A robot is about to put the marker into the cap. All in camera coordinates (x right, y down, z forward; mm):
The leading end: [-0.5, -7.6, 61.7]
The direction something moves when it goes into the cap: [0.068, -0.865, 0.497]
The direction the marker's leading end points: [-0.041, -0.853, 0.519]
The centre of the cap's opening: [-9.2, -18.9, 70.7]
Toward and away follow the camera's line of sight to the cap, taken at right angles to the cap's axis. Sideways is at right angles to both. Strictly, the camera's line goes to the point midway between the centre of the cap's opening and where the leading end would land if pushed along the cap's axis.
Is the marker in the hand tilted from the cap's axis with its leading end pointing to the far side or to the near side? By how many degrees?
far side, 2°

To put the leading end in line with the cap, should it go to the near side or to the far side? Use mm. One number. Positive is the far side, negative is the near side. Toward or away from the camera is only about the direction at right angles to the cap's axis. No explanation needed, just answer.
4

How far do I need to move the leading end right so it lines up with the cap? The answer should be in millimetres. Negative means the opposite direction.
-9

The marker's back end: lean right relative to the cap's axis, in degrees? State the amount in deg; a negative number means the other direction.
6
